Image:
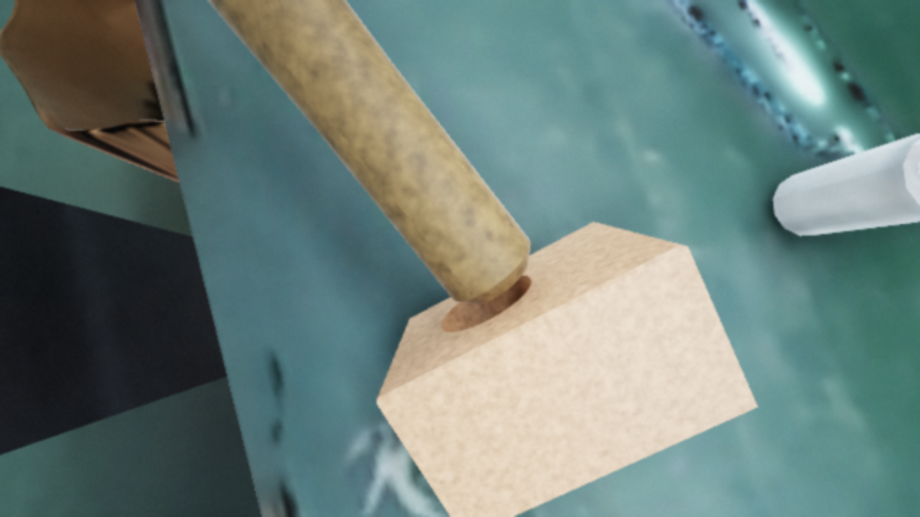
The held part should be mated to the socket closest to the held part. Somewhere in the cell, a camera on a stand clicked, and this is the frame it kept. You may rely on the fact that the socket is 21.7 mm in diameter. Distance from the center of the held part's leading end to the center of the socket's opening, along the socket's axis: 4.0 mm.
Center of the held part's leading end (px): [499, 279]
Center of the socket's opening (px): [484, 301]
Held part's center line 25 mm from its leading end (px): [418, 179]
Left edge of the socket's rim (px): [440, 326]
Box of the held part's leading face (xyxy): [466, 252, 533, 308]
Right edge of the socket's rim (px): [529, 277]
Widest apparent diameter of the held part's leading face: 83 px
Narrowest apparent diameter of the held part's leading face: 29 px
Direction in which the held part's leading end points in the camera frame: [0.62, 0.75, 0.24]
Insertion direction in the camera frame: [0.48, 0.86, 0.16]
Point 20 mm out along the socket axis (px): [439, 219]
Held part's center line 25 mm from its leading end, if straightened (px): [437, 166]
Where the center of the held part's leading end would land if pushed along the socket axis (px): [508, 296]
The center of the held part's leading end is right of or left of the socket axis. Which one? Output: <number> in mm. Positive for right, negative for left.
4.8
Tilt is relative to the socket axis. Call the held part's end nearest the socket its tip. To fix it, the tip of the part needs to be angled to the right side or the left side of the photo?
It needs to be angled to the left side.
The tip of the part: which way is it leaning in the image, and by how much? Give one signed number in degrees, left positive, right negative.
-10°
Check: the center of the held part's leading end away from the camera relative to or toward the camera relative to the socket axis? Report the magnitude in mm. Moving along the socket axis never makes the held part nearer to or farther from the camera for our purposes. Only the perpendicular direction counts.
Toward, 4.3 mm
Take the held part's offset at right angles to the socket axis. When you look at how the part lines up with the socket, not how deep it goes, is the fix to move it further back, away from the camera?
Yes
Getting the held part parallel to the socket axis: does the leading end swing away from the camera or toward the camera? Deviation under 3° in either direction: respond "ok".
Toward
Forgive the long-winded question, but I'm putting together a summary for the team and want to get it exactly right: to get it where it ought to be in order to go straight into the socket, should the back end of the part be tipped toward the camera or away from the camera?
Away
